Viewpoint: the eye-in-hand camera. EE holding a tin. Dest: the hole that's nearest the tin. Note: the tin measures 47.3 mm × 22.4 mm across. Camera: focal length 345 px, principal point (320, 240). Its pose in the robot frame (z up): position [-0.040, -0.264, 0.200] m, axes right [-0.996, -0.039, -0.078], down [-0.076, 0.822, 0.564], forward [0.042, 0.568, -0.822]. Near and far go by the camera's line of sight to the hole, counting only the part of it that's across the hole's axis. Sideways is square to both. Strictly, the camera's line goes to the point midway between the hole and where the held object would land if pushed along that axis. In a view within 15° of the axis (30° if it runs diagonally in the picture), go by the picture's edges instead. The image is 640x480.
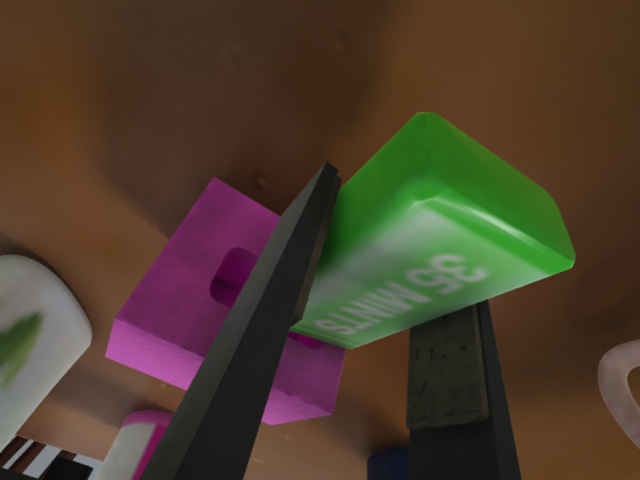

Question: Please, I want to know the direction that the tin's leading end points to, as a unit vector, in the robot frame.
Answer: [0.51, 0.80, -0.31]

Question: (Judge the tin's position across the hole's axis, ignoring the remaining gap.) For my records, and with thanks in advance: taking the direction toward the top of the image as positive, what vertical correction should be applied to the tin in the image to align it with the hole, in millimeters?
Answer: +10.2 mm

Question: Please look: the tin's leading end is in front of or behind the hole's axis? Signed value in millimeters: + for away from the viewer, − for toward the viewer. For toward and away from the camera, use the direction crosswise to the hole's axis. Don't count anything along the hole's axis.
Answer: 8.1

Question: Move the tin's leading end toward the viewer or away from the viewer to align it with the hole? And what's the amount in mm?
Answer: 8.1 mm toward

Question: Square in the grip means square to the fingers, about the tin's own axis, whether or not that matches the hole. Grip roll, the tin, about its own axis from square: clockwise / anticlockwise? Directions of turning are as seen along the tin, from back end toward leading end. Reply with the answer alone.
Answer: Anticlockwise

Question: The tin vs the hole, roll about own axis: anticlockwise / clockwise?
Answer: Anticlockwise

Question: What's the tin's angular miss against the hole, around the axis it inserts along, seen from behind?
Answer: 10 degrees counterclockwise

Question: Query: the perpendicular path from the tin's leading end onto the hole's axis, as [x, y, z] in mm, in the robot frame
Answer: [11.2, -6.4, 1.5]

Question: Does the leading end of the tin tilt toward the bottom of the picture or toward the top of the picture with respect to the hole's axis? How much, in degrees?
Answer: 1° up

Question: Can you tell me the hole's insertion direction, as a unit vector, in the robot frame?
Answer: [0.50, 0.81, -0.30]

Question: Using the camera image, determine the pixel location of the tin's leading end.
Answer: (308, 308)

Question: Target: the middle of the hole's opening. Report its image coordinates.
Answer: (277, 297)

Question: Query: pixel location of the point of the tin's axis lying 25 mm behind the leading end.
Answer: (344, 286)

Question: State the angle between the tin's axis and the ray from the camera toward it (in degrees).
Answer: 35

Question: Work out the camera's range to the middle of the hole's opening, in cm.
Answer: 13.4 cm

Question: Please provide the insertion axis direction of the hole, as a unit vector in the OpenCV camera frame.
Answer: [-0.51, 0.46, 0.73]

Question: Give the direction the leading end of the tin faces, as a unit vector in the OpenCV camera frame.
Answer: [-0.52, 0.45, 0.73]

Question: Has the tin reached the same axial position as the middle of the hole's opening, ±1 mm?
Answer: Yes

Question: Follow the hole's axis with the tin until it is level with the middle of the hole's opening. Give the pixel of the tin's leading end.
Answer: (307, 309)
